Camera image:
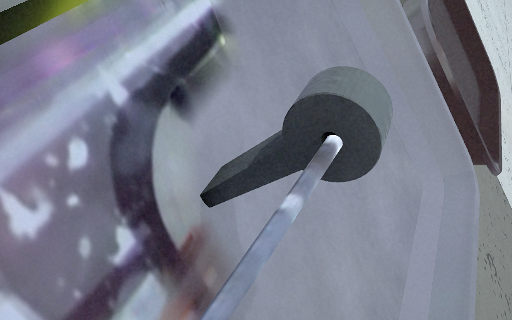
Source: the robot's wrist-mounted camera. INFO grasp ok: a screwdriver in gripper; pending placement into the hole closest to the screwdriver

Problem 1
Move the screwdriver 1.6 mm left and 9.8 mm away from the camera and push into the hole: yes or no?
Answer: No. Tilt the screwdriver's rear end 5° right and 3° toward the camera, pivoting on its leading end. Then make that move, and push it straight in.
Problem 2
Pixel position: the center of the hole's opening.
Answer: (330, 140)
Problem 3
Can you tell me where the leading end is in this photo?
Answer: (335, 141)
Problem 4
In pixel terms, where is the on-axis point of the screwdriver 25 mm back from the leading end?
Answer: (305, 182)
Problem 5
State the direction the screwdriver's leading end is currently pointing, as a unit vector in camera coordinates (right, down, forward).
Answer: [0.45, -0.50, 0.74]
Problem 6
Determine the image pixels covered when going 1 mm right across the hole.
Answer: 2.9
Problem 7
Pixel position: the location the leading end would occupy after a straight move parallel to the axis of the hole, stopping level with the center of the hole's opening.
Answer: (345, 120)
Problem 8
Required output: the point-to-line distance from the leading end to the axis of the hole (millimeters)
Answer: 9.9
